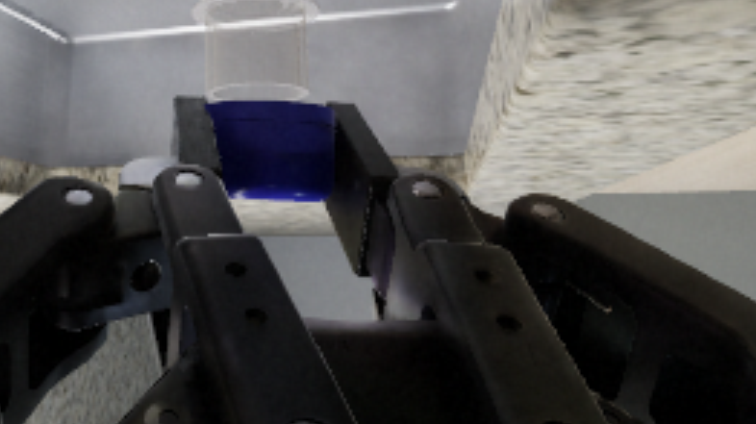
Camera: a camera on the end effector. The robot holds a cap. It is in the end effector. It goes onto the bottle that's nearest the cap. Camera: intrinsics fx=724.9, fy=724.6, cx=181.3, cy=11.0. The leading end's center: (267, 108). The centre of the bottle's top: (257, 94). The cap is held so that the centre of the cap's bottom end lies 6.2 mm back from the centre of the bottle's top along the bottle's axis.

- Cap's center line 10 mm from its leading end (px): (266, 153)
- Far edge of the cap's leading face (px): (267, 115)
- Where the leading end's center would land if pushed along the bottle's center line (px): (266, 81)

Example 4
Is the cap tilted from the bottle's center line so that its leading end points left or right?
Right

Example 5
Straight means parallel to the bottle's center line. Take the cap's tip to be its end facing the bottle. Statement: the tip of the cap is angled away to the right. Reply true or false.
true

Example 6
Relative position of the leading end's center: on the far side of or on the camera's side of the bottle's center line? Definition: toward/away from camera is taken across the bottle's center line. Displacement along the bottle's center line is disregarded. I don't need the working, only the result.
Camera's side

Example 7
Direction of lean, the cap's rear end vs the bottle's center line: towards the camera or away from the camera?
Away

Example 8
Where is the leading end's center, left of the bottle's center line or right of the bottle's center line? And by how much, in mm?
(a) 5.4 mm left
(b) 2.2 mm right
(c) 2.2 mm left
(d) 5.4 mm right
b
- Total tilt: 5°
